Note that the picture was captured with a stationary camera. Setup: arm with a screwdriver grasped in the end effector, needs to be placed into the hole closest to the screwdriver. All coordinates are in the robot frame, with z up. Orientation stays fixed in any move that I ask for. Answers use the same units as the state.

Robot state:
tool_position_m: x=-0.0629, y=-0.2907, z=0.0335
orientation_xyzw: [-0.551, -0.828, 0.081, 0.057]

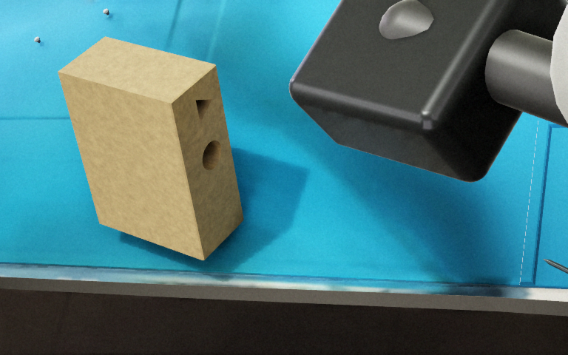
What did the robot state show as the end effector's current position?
x=-0.0629, y=-0.2907, z=0.0335
